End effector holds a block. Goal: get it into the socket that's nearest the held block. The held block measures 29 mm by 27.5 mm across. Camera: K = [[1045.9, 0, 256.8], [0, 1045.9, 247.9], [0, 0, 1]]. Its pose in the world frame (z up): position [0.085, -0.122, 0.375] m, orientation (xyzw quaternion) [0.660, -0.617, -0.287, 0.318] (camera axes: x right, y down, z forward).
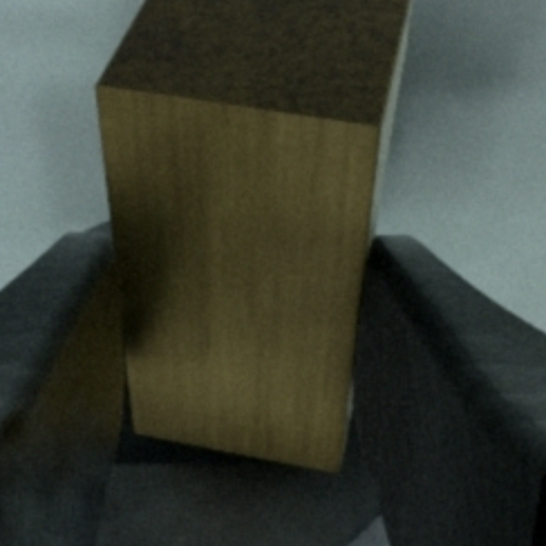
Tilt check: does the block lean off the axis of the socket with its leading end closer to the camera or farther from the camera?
Closer
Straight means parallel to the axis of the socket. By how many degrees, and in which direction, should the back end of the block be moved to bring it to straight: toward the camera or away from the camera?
6°, toward the camera
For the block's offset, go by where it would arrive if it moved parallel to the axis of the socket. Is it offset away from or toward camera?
Toward
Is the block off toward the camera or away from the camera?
toward the camera
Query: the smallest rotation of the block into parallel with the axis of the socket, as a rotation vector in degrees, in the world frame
[0, -6, 0]
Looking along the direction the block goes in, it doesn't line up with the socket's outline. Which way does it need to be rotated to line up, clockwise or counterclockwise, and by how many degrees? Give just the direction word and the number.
counterclockwise 14
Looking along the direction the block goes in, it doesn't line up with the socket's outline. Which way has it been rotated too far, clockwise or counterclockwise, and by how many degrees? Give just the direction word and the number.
clockwise 14
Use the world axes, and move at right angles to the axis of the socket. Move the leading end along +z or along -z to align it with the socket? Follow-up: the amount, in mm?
2.5 mm -z
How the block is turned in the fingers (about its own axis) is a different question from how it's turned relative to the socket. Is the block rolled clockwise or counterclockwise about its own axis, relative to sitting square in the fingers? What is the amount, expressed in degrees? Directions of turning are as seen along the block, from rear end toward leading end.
14° clockwise
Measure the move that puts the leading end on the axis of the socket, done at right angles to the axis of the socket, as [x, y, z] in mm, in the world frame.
[-0.4, 8.5, -2.5]
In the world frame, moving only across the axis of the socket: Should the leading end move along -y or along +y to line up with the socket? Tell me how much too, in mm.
8.5 mm +y
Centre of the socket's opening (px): (198, 370)
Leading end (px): (256, 375)
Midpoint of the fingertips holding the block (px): (237, 316)
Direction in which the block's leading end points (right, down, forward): [-0.01, 0.72, 0.70]
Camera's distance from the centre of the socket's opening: 15.7 cm
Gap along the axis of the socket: 2.7 mm
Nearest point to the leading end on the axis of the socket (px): (198, 360)
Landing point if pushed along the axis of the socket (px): (256, 385)
